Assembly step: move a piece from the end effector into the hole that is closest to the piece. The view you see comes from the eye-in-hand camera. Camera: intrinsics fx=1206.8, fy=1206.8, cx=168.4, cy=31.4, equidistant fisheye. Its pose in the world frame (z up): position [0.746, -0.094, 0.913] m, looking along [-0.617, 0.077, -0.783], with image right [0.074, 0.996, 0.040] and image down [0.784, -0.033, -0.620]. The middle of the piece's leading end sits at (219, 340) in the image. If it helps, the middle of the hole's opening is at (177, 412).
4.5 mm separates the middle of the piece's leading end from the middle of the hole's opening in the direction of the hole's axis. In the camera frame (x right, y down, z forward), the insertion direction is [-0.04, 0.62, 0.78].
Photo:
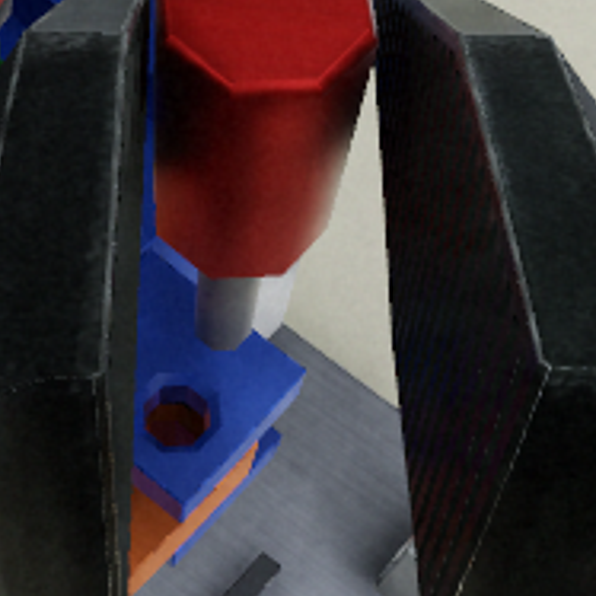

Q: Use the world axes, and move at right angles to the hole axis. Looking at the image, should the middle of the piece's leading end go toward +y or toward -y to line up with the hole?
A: -y
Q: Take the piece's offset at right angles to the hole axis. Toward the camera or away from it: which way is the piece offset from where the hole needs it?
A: Away
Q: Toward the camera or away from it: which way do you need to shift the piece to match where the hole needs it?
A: Toward
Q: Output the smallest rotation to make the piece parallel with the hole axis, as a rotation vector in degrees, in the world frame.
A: [-2, -2, 0]
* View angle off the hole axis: 21°
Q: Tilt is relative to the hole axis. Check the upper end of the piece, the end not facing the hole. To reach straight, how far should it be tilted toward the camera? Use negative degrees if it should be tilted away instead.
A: -3°
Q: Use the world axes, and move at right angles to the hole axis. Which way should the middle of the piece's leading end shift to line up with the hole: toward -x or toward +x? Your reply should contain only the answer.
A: +x
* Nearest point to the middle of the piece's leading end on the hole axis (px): (179, 398)
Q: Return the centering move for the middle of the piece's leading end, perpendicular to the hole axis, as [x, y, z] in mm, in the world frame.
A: [6.6, -5.1, 0.0]
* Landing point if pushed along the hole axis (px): (216, 356)
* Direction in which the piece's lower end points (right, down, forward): [-0.01, 0.59, 0.81]
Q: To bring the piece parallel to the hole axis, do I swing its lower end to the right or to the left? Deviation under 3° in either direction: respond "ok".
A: ok
